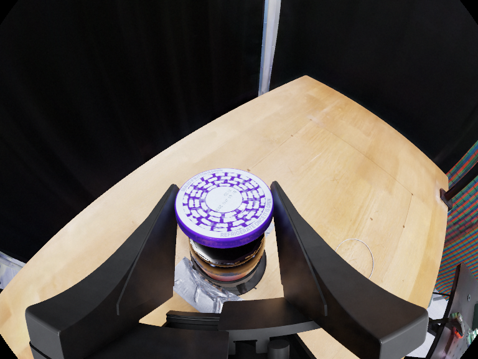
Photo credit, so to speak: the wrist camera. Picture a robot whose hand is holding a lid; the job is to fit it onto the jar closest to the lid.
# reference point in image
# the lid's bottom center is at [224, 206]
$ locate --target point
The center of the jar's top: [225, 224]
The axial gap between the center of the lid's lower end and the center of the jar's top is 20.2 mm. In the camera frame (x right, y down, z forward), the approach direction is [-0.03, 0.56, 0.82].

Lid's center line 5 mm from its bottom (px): [224, 200]
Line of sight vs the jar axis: 21°
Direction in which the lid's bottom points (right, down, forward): [-0.02, 0.77, 0.64]
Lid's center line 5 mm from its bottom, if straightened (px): [224, 202]
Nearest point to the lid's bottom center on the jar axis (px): [224, 213]
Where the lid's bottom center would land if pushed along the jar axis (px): [225, 217]
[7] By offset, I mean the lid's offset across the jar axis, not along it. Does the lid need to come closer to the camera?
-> Yes.
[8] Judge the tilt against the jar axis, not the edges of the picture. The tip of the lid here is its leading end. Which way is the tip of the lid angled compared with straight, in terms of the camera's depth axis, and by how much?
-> Toward the camera, 16°
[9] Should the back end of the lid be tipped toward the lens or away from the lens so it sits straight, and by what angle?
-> Toward the lens, 16°
